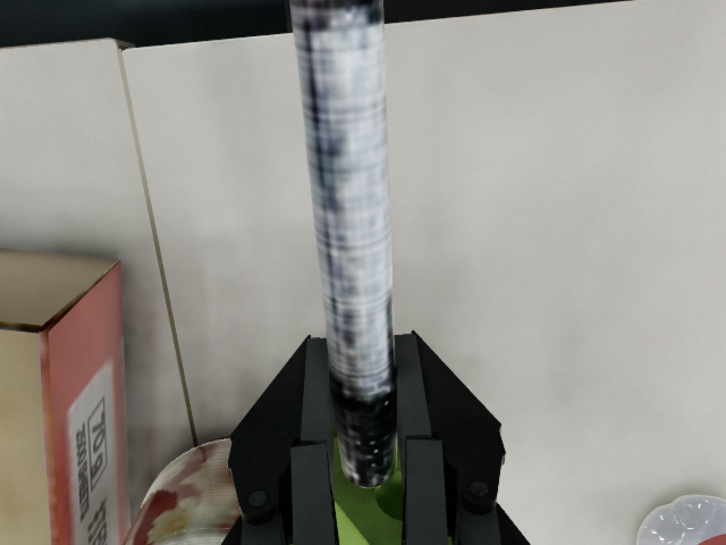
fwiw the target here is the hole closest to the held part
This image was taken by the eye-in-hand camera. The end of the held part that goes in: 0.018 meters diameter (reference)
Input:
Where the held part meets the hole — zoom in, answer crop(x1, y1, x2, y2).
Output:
crop(240, 305, 480, 545)
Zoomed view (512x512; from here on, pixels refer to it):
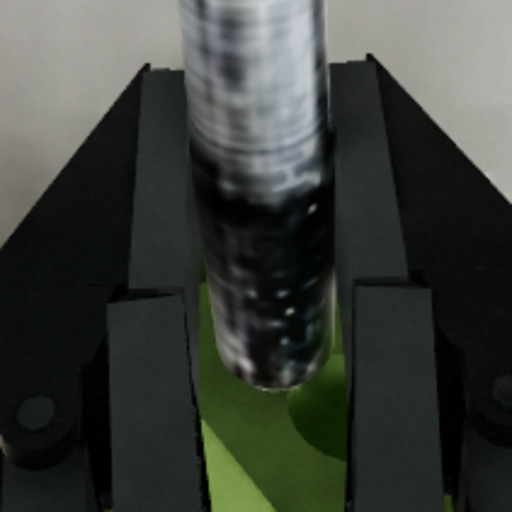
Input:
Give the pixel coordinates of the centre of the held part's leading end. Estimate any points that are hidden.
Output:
(276, 352)
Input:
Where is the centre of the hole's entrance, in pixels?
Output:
(351, 406)
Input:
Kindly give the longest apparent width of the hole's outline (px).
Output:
129
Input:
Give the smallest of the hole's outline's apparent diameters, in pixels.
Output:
104
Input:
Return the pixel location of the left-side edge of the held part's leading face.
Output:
(225, 346)
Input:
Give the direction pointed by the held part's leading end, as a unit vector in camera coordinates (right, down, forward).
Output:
[0.05, 0.84, 0.55]
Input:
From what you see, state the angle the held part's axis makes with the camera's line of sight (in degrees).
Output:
39
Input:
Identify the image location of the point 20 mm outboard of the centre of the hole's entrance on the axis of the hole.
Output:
(370, 313)
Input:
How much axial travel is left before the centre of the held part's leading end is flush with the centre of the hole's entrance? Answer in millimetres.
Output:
9.4 mm
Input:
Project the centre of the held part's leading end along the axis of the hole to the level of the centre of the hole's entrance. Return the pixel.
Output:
(270, 395)
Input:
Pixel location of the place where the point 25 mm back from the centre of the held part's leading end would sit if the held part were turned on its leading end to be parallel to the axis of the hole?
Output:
(296, 227)
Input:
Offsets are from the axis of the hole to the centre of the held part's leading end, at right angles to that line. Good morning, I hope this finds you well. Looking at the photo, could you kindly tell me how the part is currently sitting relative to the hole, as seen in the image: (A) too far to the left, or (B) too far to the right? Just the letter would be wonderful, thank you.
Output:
A
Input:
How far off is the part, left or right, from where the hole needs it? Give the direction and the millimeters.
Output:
12.0 mm left
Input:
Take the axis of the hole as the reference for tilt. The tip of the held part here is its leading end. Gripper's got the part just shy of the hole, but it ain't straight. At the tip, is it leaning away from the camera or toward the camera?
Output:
Away
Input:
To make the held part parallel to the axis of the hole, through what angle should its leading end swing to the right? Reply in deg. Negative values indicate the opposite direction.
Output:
-8
